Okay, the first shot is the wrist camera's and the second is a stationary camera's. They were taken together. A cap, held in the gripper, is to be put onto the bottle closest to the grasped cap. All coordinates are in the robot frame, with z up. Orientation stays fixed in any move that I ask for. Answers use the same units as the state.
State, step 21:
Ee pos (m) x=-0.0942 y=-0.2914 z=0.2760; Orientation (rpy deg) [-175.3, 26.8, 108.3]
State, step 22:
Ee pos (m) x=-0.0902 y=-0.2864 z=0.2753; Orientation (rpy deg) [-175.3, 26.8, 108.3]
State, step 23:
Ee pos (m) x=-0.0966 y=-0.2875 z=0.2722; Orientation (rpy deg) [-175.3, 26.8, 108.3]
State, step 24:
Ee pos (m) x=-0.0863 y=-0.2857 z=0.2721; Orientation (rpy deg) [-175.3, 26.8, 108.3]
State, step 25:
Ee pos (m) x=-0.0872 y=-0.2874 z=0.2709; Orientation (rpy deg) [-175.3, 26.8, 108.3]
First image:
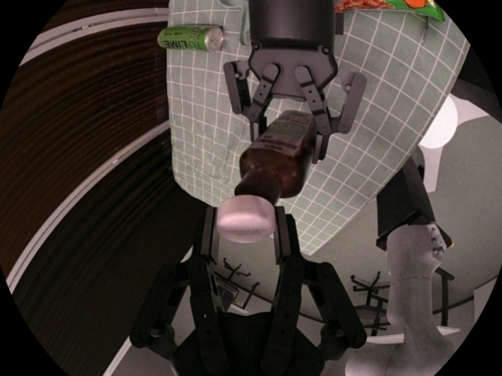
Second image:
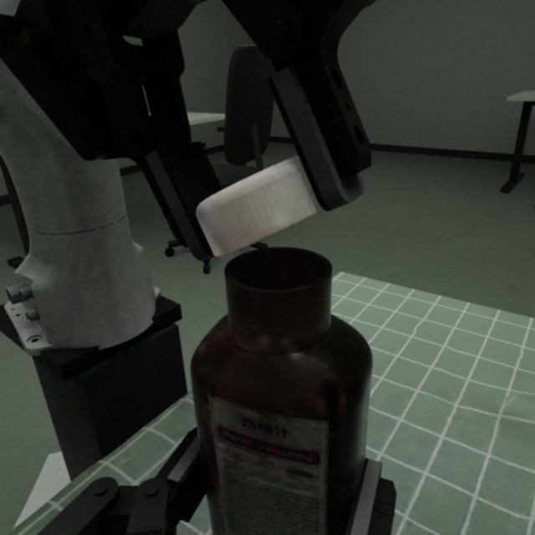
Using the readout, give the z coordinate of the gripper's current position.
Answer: 0.2709
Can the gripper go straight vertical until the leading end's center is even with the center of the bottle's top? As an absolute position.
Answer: x=-0.0872 y=-0.2874 z=0.2576
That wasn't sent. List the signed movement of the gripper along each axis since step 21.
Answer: x=0.0070 y=0.0040 z=-0.0051
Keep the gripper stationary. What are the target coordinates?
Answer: x=-0.0872 y=-0.2874 z=0.2709
